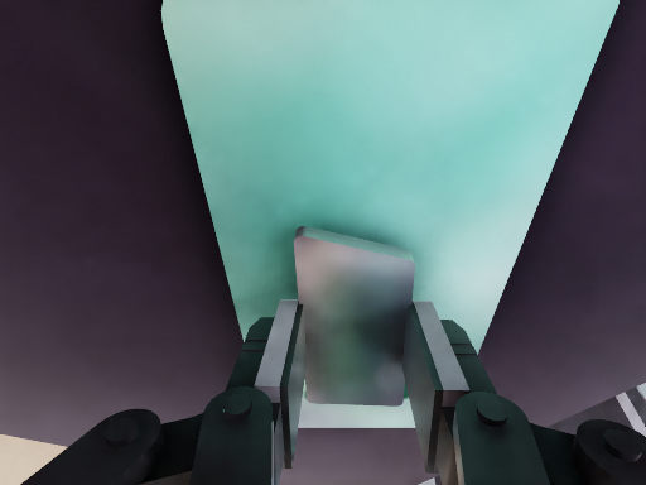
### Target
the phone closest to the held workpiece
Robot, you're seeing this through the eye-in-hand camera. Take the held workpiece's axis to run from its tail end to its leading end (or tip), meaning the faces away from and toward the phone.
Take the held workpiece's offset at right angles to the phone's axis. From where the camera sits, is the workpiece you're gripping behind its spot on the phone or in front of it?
In front
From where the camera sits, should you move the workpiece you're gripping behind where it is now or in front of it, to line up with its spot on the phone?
Behind
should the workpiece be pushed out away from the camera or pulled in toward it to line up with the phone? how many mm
pushed out away from the camera, 3.4 mm
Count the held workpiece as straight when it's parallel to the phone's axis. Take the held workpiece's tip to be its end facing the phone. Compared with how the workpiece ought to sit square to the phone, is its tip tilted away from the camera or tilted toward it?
Away from the camera
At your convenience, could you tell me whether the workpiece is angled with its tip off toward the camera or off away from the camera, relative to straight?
Away
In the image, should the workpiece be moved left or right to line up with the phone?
Right
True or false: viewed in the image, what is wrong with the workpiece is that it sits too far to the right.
False
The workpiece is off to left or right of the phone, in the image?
Left
